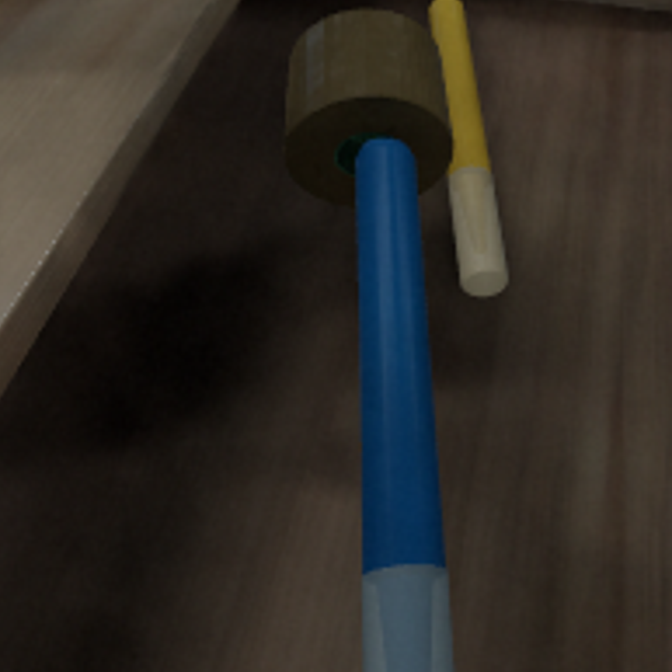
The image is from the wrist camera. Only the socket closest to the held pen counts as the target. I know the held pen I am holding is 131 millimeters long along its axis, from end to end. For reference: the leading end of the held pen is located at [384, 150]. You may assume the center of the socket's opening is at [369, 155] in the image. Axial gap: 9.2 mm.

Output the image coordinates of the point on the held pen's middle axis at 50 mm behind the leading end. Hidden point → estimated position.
[392, 343]
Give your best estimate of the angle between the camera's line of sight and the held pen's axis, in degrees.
54°
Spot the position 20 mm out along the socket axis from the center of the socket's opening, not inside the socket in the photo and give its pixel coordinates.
[372, 216]
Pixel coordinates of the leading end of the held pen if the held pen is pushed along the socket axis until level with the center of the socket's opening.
[382, 124]
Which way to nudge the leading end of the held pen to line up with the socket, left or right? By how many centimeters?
Left, 0.4 cm
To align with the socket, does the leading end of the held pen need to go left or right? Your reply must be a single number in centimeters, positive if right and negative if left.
-0.4
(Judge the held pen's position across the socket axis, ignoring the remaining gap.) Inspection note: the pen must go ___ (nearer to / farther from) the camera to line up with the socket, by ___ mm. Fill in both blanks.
Farther from, 12 mm
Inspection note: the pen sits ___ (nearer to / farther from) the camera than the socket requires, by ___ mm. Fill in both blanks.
Nearer to, 12 mm
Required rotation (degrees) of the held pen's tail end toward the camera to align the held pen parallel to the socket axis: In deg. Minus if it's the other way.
5
